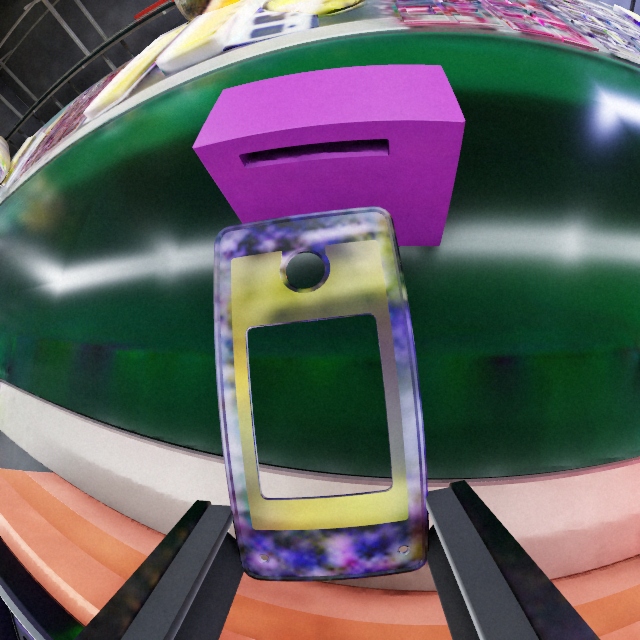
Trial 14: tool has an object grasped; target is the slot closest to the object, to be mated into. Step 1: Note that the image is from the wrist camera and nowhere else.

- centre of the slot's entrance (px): (312, 152)
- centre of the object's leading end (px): (301, 218)
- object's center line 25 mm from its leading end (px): (308, 300)
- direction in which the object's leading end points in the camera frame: [-0.10, -0.97, 0.20]
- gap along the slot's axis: 0.0301 m
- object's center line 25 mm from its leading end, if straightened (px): (291, 296)
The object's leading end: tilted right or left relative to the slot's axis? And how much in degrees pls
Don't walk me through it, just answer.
11° left
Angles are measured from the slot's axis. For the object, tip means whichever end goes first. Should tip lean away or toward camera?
away
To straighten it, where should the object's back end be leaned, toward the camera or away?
It should be leaned toward the camera.
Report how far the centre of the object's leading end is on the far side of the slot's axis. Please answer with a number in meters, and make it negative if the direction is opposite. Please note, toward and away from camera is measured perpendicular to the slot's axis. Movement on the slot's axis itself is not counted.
0.0003
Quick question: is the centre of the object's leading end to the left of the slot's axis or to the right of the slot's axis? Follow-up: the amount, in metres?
0.0004 m left
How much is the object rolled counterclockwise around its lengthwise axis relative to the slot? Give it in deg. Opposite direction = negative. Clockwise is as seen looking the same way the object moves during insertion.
-7
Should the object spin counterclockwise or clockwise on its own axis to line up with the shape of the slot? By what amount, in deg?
7° counterclockwise
